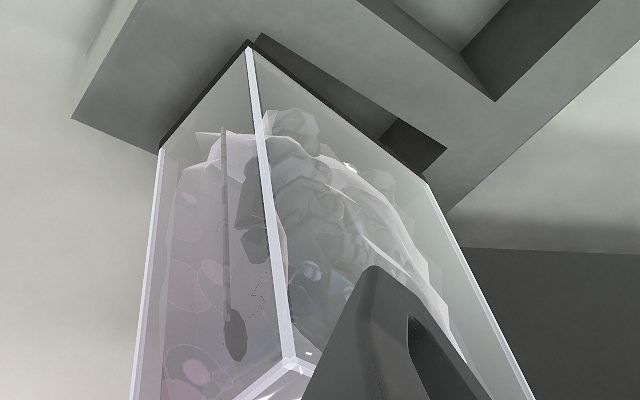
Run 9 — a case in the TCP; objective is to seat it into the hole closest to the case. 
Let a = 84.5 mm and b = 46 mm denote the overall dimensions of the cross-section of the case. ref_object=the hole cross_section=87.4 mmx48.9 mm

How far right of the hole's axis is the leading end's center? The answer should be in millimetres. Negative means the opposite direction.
-8.9
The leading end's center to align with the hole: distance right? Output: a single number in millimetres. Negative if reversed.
8.9
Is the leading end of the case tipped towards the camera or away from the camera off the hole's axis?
away
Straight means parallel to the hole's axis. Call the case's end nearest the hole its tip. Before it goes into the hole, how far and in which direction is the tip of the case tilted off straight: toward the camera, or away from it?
4° away from the camera
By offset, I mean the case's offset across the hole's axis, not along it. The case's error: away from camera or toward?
Toward the camera.
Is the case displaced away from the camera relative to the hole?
No
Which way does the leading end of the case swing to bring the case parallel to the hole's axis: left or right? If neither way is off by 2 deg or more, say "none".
none
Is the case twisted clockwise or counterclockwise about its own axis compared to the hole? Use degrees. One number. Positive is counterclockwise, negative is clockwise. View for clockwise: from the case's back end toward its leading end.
-6
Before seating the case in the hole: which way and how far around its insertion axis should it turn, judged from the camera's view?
counterclockwise 6°
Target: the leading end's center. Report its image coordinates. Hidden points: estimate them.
(300, 159)
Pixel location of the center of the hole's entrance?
(322, 145)
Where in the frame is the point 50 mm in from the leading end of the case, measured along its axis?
(322, 259)
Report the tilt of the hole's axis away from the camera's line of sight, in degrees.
39 deg
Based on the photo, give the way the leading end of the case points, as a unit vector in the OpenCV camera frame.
[-0.15, -0.62, 0.77]
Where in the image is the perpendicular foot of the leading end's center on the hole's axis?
(326, 159)
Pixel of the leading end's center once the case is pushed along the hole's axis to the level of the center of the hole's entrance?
(297, 145)
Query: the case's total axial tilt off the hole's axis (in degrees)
4 deg
